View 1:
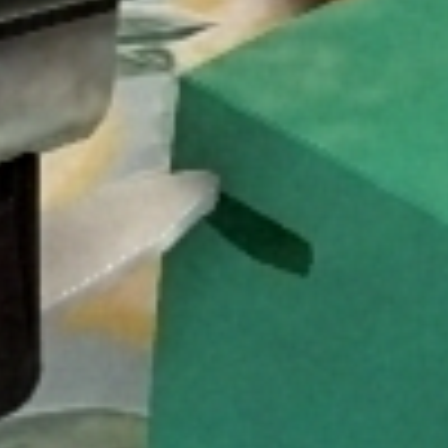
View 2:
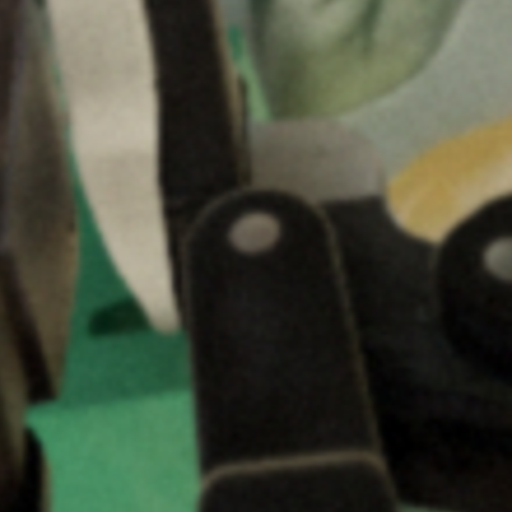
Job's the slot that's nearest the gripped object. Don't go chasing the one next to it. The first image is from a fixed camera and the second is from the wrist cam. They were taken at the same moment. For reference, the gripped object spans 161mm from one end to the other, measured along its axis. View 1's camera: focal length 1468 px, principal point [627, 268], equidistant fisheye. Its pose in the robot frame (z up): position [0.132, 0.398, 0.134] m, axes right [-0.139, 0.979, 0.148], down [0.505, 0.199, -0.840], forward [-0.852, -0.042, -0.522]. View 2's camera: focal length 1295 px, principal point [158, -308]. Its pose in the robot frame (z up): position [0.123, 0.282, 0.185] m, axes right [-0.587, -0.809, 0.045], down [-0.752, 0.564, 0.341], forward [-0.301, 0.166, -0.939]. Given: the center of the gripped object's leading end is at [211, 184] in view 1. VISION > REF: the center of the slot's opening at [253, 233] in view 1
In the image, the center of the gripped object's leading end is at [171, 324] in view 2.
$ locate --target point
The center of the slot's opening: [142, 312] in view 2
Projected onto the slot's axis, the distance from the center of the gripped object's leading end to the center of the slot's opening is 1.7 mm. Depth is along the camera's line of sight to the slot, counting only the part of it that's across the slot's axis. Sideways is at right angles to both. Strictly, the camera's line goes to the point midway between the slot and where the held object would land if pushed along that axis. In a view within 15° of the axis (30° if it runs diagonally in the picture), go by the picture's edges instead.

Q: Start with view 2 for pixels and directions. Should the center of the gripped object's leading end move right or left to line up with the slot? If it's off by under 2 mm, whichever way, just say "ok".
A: Left
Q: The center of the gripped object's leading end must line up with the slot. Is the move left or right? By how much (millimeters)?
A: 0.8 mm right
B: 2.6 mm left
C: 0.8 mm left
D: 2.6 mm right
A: B
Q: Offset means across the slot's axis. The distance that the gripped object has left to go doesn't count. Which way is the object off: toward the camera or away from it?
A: Toward the camera, 5.7 mm.
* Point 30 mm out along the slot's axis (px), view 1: [34, 376]
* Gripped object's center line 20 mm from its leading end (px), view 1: [50, 265]
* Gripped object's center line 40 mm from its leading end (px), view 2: [104, 50]
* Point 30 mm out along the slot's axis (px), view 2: [66, 127]
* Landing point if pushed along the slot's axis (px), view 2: [175, 334]
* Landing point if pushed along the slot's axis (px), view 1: [222, 177]
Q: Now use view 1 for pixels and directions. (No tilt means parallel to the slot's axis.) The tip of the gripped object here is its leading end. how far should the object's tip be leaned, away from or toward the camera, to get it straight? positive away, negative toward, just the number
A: +6°
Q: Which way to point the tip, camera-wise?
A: Away from the camera.
